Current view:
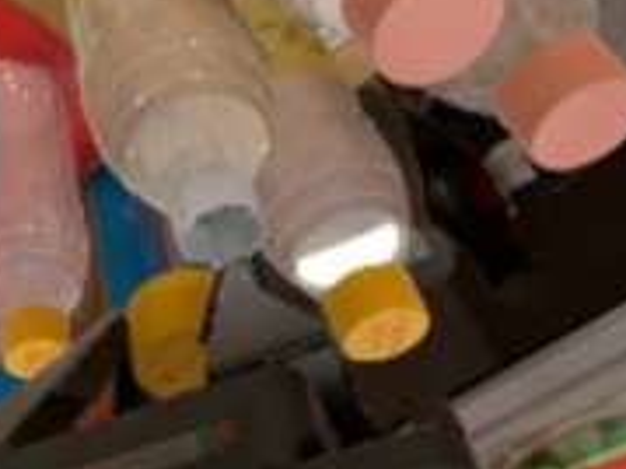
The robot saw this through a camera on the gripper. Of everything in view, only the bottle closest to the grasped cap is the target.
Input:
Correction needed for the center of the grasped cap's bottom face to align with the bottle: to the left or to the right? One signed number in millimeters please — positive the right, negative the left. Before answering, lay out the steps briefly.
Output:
Leading end at (187, 310), bottle at (222, 237)
Gap along the axis ≈ 20.0 mm
Pushed straight on, it lands at (172, 254)
Its miss has a component of 52.4 px to the left
Scale that way ≈ 3.64 px/mm
Offset = 52.4 / 3.64 = 14.4 mm
=> 14.4
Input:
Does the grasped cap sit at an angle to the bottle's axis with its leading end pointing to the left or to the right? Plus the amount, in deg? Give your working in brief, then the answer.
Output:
Leading end at (187, 310)
10 mm back along its center line: (191, 340)
If it were straight, that would be at (195, 341)
The difference has a component of 3.4 px to the left
At about 3.99 px/mm, that's 3.4 / 3.99 = 0.9 mm
Its rear end leans asin(0.9 / 10) = 5° that way, so its leading end points to the right
=> 5 degrees right
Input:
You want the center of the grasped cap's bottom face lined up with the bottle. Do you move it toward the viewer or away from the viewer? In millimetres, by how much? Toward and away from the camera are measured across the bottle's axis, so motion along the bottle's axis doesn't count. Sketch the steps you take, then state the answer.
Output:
Leading end at (187, 310), bottle at (222, 237)
Gap along the axis ≈ 20.0 mm
Pushed straight on, it lands at (172, 254)
Its miss has a component of 2.2 px away from the viewer
Scale that way ≈ 2.38 px/mm
Offset = 2.2 / 2.38 = 0.9 mm
=> 0.9 mm toward
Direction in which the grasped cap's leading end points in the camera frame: [-0.06, -0.70, 0.71]
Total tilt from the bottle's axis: 6 degrees
